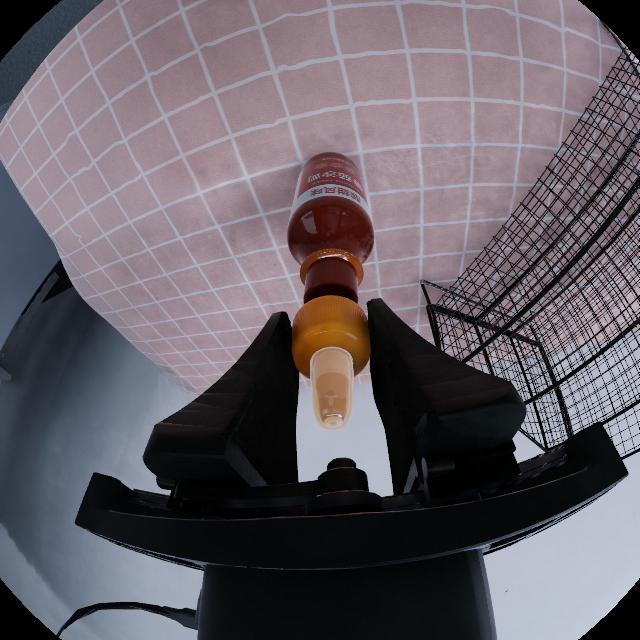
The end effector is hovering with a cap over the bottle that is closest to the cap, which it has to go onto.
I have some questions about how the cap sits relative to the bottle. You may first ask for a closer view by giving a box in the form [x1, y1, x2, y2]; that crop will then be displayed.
[170, 220, 430, 480]
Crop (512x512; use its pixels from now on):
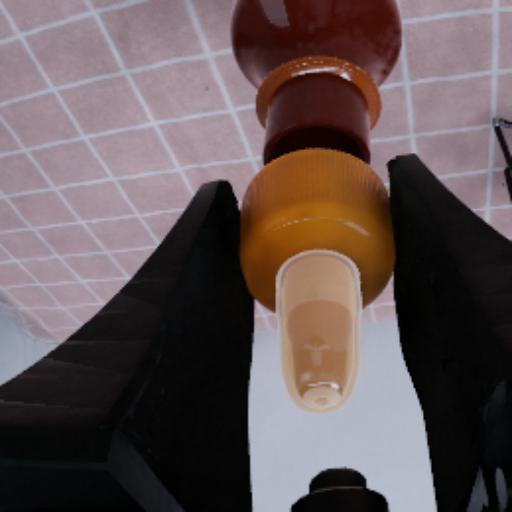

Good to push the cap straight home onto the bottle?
No. Swing the cap's rear end 3 deg to the left and 16 deg away from the viewer, pivoting on its leading end. Move the cap 3 mm toward the viewer. Then slide it straight on.

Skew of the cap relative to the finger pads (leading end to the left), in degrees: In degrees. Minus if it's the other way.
0
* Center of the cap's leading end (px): (315, 212)
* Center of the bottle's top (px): (316, 161)
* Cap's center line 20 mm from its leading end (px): (320, 274)
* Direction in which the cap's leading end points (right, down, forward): [-0.01, -0.56, 0.83]
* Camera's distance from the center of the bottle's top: 12.7 cm
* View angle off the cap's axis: 36 deg
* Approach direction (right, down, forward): [0.03, -0.77, 0.63]
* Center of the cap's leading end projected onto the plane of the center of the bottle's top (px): (316, 168)
